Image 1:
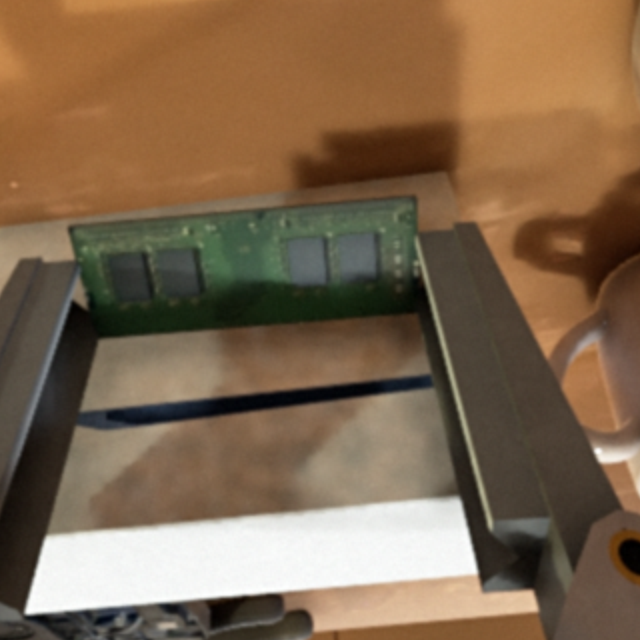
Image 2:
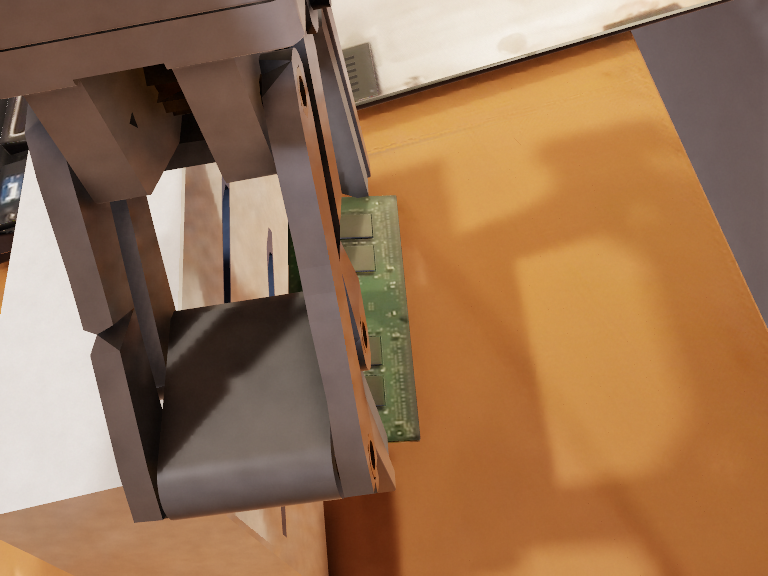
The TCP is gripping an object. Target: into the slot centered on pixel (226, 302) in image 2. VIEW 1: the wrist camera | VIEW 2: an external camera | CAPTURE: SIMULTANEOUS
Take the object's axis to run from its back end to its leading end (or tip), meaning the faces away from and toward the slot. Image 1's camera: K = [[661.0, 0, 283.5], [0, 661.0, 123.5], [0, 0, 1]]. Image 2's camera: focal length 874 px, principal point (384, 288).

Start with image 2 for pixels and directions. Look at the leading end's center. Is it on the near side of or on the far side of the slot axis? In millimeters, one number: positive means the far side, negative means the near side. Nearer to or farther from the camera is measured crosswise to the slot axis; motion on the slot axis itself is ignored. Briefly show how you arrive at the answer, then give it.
Image 2: leading end at (288, 311), slot at (226, 302)
Image 1: leading end at (256, 325), slot at (272, 401)
Let g be the gap along the axis, d the offset away from image 2's camera, and s the offset downward in image 2
s ≈ 5.8 mm
In image 2 it looks 13.4 mm out along the axis: 0.94 g + 0.33 d = 13.4
In image 1 it looks 15.5 mm out along the axis: 0.49 g + 0.81 d + 0.33 s = 15.5
Solving: g = 10.6 mm, d = 10.3 mm
So: 10.3
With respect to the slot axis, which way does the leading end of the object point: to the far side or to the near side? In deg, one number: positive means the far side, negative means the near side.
-12
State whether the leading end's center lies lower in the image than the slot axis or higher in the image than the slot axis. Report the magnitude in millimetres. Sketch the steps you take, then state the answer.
Leading end at (288, 311), slot at (226, 302)
Gap along the axis ≈ 10.6 mm
Pushed straight in, it lands at (247, 322)
Its miss has a component of 24.6 px toward the bottom of the picture
Scale that way ≈ 4.26 px/mm
Offset = 24.6 / 4.26 = 5.8 mm
So: lower, 5.8 mm
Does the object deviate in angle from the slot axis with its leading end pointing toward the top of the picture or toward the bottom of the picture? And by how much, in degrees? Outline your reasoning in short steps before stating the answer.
Leading end at (288, 311)
20 mm back along its center line: (371, 308)
If it were straight, that would be at (368, 291)
The difference has a component of 17.7 px toward the bottom of the picture
At about 4.2 px/mm, that's 17.7 / 4.2 = 4.2 mm
Its back end leans asin(4.2 / 20) = 12° that way, so its leading end points toward the top of the picture
So: up, 12°
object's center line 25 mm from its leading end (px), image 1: (242, 226)
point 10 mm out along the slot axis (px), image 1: (265, 377)
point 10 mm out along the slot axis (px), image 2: (267, 291)
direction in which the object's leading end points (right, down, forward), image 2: [-1.00, 0.04, -0.06]
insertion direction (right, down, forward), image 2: [-0.96, 0.25, 0.16]
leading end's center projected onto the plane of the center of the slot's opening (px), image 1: (264, 352)
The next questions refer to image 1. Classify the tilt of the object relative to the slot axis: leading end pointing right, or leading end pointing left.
left
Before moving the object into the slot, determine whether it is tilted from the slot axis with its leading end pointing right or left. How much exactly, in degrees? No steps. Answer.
left, 7°
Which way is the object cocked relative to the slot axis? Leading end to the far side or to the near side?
near side
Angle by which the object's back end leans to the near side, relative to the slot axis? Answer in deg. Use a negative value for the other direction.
-16
